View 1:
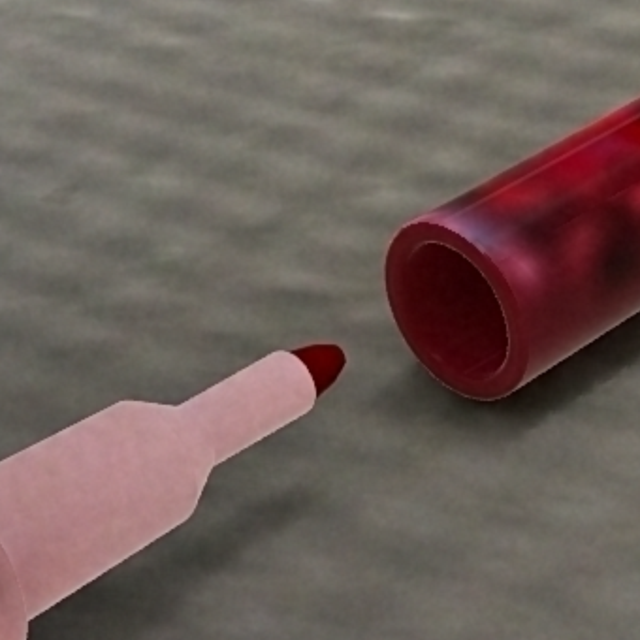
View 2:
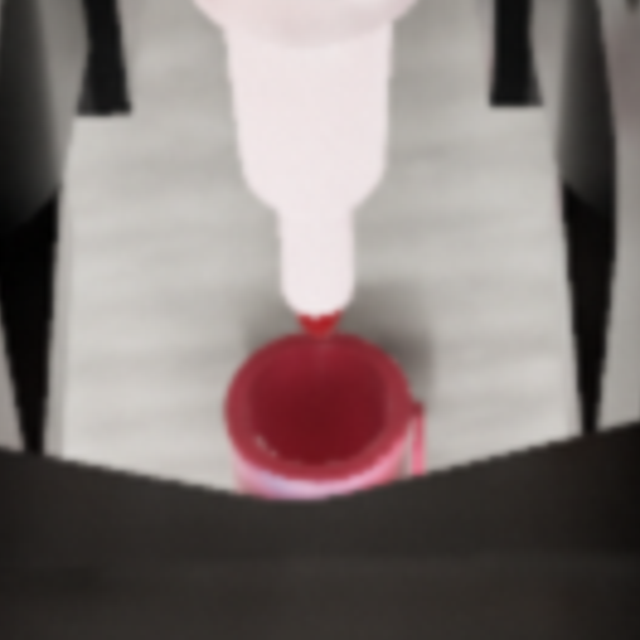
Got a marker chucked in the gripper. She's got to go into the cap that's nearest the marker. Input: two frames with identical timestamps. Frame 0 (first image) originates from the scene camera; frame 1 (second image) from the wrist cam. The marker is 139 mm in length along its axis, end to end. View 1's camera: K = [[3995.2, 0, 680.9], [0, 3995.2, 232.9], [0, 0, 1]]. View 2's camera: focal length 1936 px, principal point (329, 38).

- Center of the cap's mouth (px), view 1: (451, 312)
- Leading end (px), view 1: (337, 355)
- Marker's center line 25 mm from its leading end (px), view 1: (88, 497)
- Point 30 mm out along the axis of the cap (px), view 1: (167, 480)
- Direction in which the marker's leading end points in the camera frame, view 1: [0.67, -0.39, 0.63]
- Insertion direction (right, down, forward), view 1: [0.66, -0.40, 0.64]
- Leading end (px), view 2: (319, 328)
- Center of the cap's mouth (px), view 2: (318, 402)
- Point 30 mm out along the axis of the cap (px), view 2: (304, 149)
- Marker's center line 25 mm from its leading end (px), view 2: (310, 99)
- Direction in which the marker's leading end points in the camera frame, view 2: [0.02, 0.73, 0.69]
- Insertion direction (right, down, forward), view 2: [0.03, 0.73, 0.68]
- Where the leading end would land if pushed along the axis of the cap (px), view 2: (324, 418)
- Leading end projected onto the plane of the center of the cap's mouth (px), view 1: (444, 292)
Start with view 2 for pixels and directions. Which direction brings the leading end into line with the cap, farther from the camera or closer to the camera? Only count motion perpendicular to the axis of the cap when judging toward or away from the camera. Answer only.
Farther
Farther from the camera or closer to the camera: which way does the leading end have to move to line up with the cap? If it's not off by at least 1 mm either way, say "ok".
Farther
